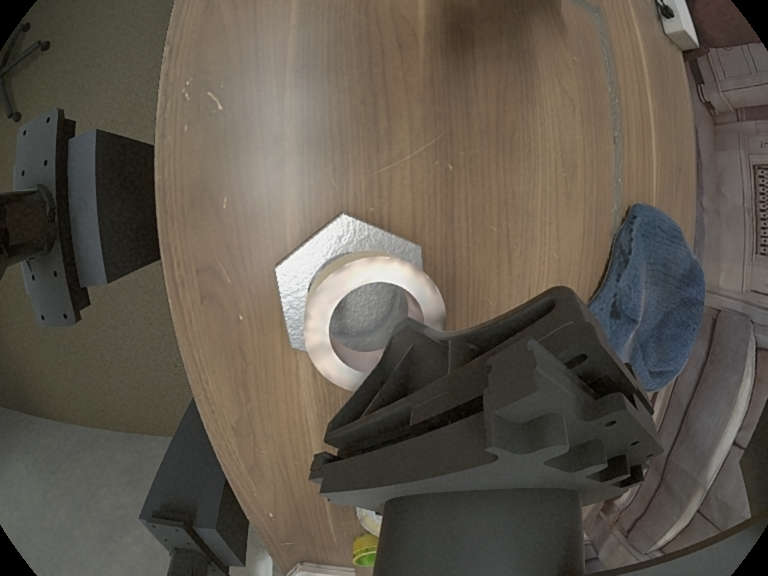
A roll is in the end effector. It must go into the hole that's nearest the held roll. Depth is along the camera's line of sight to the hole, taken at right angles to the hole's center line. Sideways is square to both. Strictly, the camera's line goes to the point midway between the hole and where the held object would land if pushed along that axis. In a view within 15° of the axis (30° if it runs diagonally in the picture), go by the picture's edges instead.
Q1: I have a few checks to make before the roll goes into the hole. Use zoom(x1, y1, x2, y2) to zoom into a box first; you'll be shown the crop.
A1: zoom(170, 180, 450, 460)
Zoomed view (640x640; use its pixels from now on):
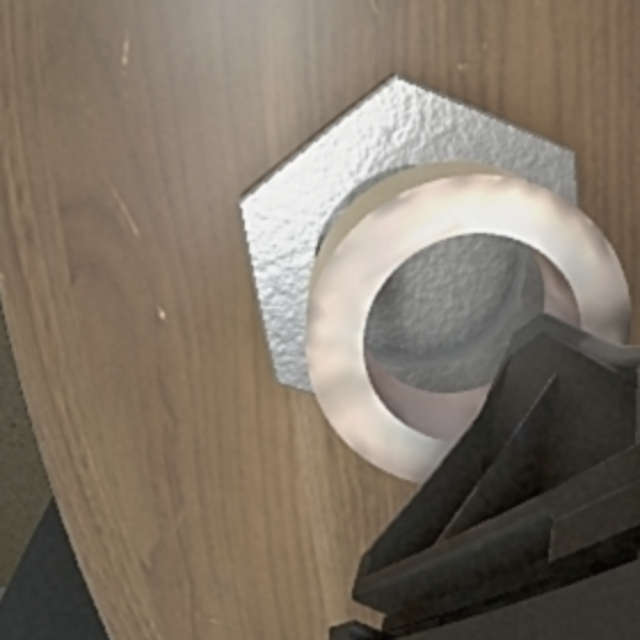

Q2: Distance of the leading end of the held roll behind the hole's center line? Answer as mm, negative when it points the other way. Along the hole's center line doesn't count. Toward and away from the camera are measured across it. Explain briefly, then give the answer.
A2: Leading end at (453, 305), hole at (421, 270)
Gap along the axis ≈ 62.2 mm
Pushed straight in, it lands at (422, 238)
Its miss has a component of 29.2 px toward the viewer
Scale that way ≈ 2.93 px/mm
Offset = 29.2 / 2.93 = 10.0 mm
Answer: -10.0

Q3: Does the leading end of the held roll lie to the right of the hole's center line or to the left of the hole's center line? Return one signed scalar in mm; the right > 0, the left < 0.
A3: 4.1
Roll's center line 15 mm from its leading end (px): (465, 325)
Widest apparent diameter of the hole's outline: 213 px
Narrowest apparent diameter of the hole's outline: 201 px
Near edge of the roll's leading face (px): (397, 172)
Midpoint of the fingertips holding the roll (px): (559, 341)
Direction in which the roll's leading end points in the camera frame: [-0.22, -0.22, 0.95]
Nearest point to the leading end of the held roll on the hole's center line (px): (452, 346)
